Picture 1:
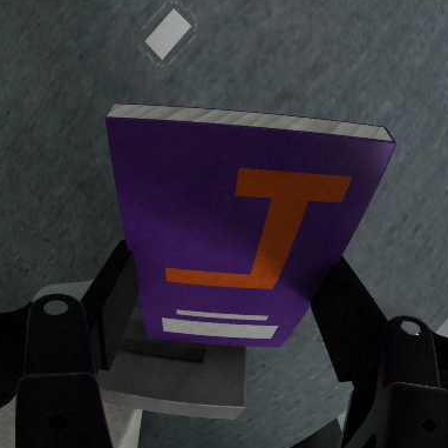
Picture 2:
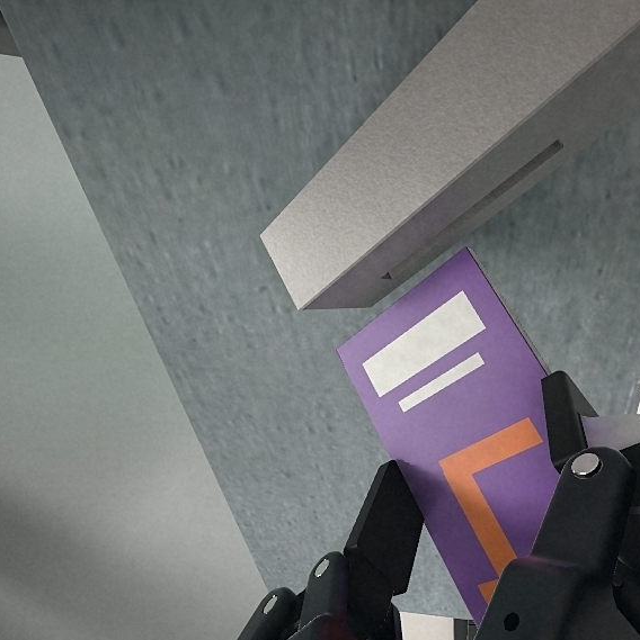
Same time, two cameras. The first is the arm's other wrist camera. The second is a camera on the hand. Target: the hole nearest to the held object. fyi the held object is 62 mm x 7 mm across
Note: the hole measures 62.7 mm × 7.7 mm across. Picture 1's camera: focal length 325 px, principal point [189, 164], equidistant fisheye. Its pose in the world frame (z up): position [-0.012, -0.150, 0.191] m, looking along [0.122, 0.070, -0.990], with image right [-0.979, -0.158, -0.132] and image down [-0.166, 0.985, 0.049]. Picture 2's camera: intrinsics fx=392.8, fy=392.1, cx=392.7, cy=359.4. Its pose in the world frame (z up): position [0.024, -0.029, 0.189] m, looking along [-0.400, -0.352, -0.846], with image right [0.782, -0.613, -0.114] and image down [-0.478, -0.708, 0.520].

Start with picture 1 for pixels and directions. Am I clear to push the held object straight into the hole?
No. Tilt the held object's tail end 3 degrees right and 4 degrees away from the camera, pivoting on its leading end. Move the held object 35.0 mm left and 5.3 mm towards the camera. Then slide it straight in.
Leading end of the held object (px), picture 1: [215, 338]
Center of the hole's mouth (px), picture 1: [138, 347]
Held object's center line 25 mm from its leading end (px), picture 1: [221, 315]
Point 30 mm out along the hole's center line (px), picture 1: [134, 318]
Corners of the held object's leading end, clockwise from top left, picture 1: [150, 324], [281, 333], [282, 347], [147, 337]
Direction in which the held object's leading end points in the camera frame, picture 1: [-0.02, 0.79, 0.62]
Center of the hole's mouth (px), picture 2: [462, 219]
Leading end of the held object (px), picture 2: [398, 303]
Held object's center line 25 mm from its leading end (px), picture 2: [432, 364]
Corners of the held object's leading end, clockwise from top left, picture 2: [335, 349], [465, 245], [473, 249], [346, 348]
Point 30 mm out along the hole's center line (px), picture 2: [513, 305]
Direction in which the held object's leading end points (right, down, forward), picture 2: [-0.47, -0.86, 0.21]
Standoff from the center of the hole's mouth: 7.7 mm
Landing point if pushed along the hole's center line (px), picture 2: [388, 285]
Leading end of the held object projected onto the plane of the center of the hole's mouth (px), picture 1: [213, 344]
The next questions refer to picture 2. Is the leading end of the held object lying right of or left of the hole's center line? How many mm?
31.0 mm left
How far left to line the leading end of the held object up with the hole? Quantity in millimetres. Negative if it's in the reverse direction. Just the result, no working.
-31.0
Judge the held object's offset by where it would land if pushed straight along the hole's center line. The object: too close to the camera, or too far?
Too far
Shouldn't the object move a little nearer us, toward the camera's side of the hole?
Yes
